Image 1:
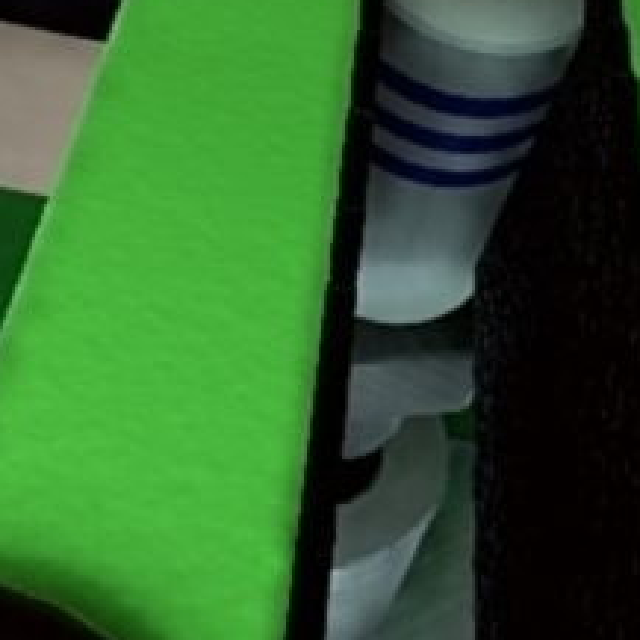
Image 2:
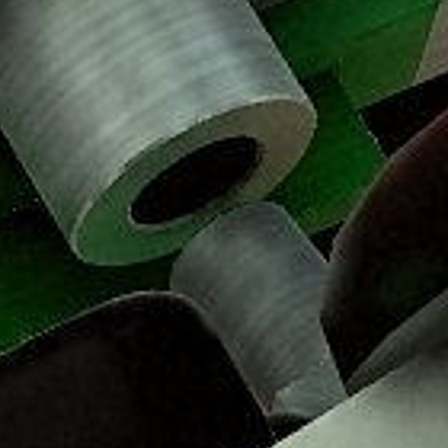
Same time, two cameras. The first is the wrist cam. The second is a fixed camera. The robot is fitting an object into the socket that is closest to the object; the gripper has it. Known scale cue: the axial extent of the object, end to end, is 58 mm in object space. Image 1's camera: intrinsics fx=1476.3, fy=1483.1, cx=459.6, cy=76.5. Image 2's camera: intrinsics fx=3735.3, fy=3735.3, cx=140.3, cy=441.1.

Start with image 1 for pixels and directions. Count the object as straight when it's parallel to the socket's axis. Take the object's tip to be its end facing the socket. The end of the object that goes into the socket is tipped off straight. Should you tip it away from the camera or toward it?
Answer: toward

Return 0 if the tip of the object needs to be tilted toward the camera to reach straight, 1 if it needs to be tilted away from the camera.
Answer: 0

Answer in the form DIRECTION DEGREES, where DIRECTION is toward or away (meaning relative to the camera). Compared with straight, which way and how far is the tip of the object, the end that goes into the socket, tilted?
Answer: away 13.1
